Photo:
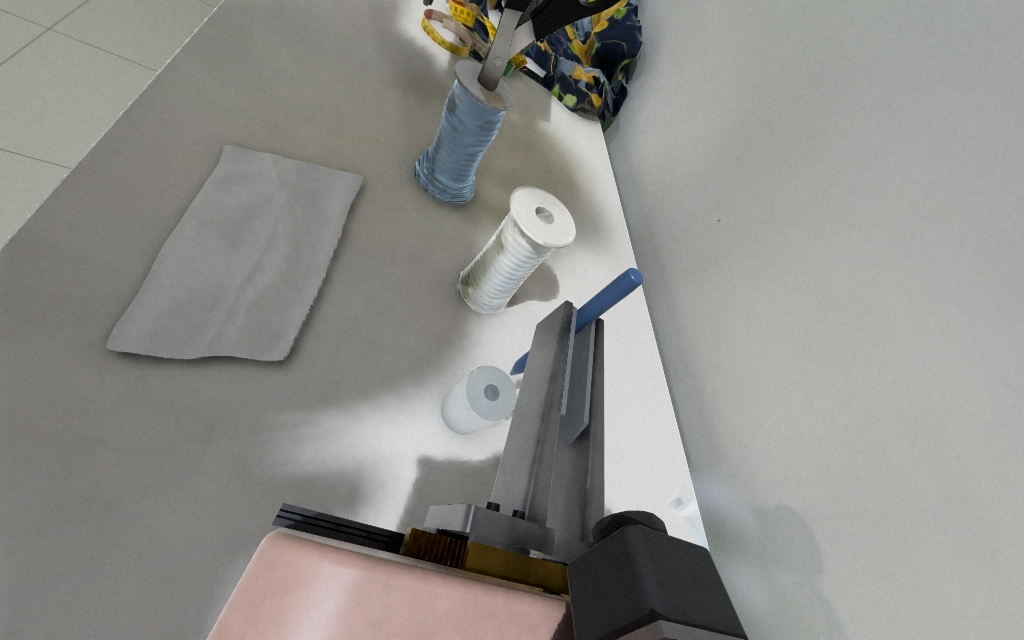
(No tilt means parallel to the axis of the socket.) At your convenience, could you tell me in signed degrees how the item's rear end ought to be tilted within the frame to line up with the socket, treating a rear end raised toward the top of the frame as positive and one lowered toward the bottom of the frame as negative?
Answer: -4°

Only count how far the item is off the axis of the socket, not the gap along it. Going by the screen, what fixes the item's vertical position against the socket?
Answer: Bring it lower

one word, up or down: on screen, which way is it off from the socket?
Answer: up

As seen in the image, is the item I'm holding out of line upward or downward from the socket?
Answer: upward

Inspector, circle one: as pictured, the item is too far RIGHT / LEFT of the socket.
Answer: Left

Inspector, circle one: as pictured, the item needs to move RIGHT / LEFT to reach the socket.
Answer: Right

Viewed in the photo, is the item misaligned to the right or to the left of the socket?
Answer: Left
